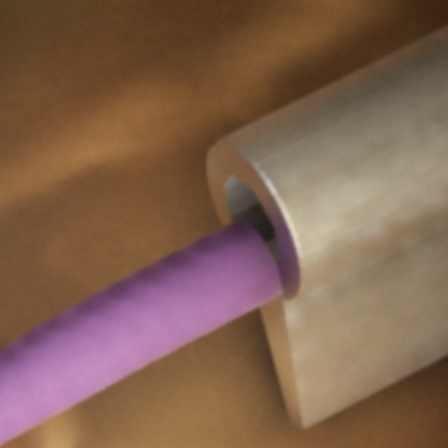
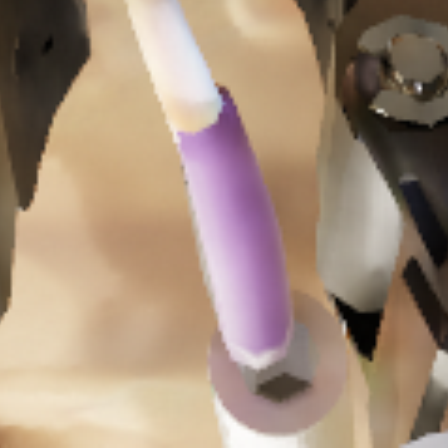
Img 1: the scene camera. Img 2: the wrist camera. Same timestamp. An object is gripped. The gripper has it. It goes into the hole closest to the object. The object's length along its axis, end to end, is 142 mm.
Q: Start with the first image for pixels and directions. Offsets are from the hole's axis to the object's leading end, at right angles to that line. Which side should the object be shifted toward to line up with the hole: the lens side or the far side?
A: the lens side
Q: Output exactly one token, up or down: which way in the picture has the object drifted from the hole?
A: down
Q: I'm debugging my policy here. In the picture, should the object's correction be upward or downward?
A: Upward
